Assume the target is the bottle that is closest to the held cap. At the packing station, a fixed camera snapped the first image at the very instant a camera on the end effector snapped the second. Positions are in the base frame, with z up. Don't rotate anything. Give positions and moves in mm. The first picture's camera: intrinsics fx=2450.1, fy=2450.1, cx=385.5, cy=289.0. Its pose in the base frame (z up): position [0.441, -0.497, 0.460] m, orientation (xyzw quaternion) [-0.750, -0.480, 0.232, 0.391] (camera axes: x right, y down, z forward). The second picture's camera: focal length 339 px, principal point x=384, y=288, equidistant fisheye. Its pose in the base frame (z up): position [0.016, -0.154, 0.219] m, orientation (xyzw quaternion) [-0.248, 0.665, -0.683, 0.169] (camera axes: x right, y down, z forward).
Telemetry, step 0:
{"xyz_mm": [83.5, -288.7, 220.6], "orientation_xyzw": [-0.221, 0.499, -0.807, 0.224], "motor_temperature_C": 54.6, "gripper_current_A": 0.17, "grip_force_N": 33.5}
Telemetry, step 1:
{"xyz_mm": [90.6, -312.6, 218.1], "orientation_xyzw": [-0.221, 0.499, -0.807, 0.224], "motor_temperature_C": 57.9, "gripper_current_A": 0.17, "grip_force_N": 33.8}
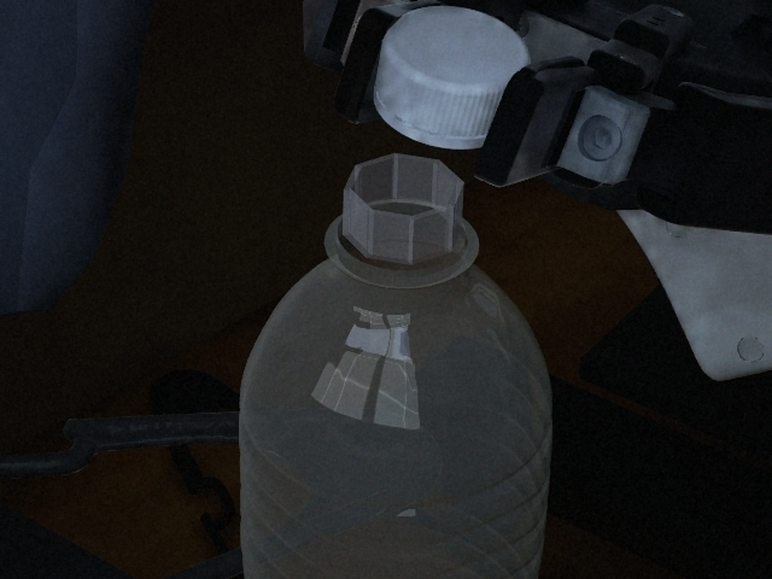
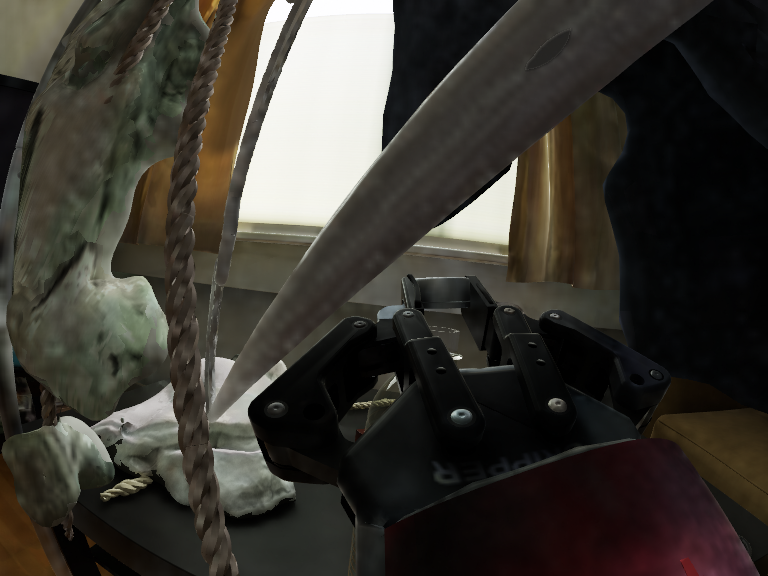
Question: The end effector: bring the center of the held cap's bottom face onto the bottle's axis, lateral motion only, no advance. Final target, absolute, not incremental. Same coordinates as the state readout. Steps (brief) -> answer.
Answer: Now at [90.6, -312.6, 218.1]
Move by [5.5, -11.4, 0.0]
x: 90.6 + 5.5 = 96.1
y: -312.6 - 11.4 = -324.0
z: 218.1 + 0.0 = 218.1
Answer: [96.1, -324.0, 218.1]
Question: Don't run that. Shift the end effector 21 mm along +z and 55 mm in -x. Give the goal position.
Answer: [35.6, -312.6, 239.1]
